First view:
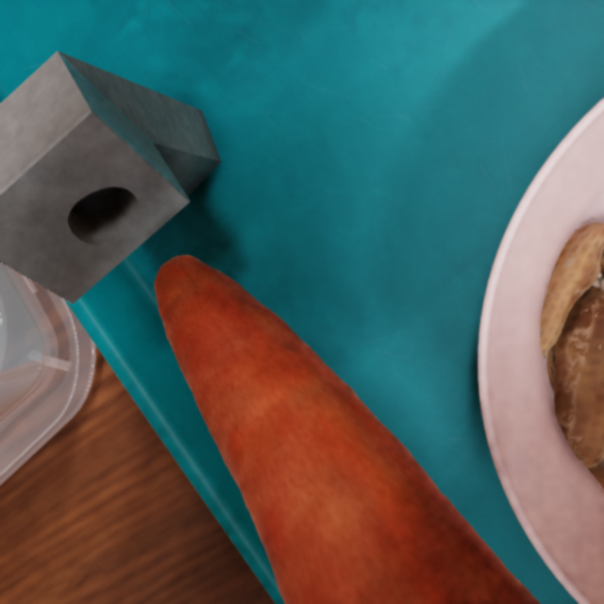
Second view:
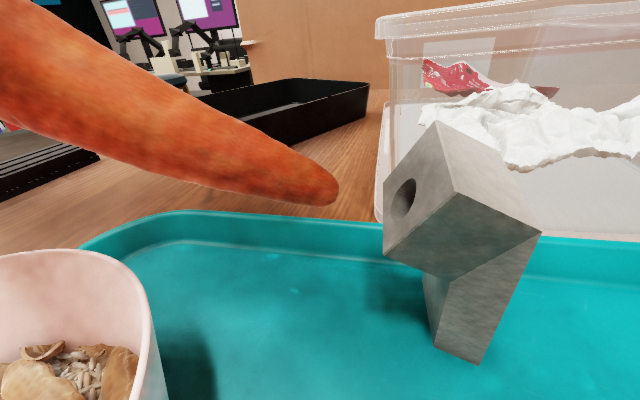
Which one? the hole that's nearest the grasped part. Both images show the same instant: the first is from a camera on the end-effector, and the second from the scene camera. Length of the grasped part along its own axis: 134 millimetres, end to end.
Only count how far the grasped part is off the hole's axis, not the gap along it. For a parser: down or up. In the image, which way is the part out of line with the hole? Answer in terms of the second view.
down

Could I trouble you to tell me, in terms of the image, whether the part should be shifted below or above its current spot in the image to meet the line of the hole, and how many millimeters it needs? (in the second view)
Above, 7 mm

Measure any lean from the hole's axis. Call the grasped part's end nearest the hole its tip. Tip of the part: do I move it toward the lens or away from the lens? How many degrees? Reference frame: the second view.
Toward the lens, 4.3°

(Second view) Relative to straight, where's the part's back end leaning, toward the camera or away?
It's leaning toward the camera.

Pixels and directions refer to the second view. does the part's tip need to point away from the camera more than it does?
no

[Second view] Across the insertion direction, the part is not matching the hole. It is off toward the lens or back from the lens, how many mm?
Toward the lens, 2 mm.
